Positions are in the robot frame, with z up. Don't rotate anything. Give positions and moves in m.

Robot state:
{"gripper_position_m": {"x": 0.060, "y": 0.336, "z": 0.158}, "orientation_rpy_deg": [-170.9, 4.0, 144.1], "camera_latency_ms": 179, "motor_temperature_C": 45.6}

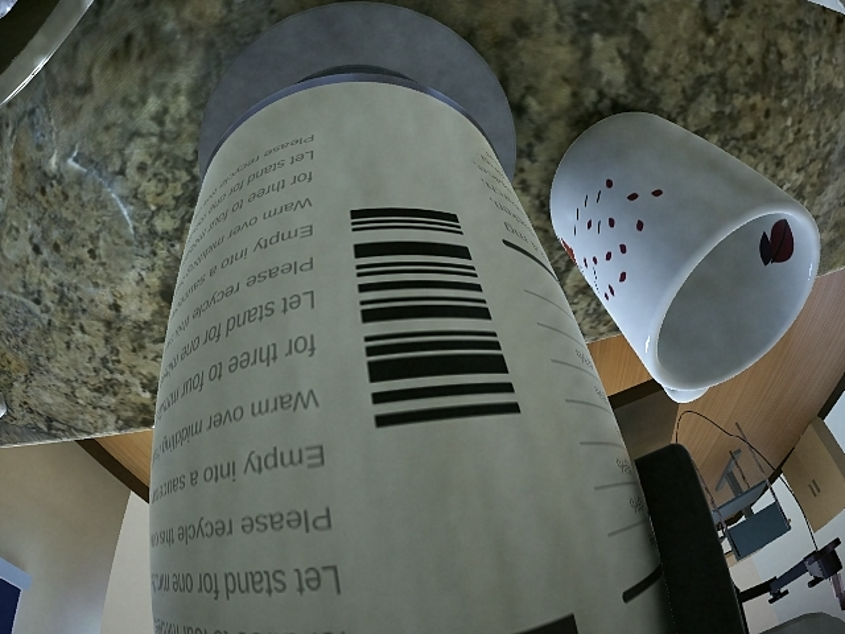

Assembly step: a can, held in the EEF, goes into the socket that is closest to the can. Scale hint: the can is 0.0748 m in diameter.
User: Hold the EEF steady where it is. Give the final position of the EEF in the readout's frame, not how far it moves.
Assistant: {"x": 0.060, "y": 0.336, "z": 0.158}
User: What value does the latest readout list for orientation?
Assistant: [-170.9, 4.0, 144.1]
